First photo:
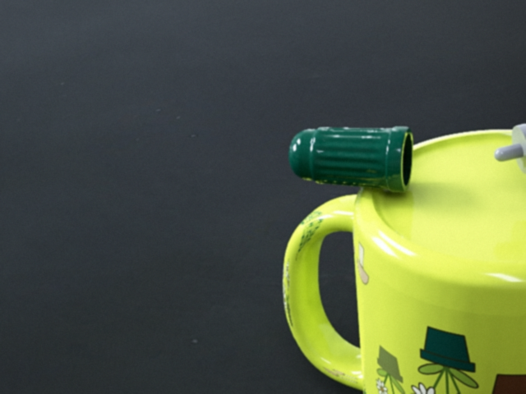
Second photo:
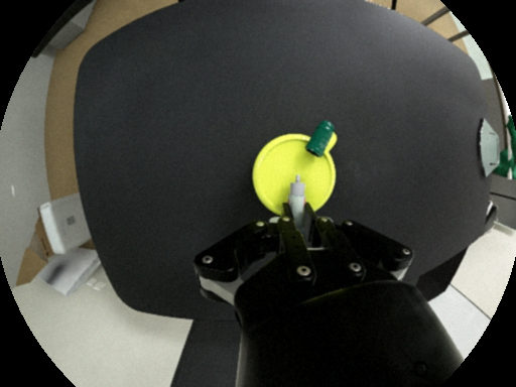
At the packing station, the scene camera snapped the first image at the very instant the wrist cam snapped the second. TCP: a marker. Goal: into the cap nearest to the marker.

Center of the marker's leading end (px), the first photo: (494, 156)
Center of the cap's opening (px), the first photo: (407, 159)
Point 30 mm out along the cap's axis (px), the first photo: (515, 165)
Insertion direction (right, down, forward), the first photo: [-0.95, -0.06, 0.30]
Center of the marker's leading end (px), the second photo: (298, 174)
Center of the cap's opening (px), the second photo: (312, 152)
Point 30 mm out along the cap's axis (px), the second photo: (297, 180)
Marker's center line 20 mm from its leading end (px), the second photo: (297, 196)
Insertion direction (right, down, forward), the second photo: [0.48, -0.86, -0.18]
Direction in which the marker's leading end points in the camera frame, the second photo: [0.03, -0.99, -0.13]
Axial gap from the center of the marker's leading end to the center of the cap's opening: 25 mm
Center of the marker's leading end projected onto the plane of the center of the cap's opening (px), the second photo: (311, 151)
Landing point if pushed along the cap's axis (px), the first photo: (404, 152)
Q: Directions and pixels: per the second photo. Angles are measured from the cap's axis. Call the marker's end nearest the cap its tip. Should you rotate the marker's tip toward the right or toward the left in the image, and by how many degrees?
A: Toward the right, 27.5°
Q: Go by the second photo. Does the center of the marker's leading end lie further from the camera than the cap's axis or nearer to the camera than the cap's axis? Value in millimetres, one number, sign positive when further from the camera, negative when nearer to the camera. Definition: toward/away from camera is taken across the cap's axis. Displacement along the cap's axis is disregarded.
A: -5
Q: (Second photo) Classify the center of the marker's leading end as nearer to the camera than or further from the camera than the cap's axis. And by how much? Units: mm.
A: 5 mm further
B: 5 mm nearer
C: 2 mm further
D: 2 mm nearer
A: B
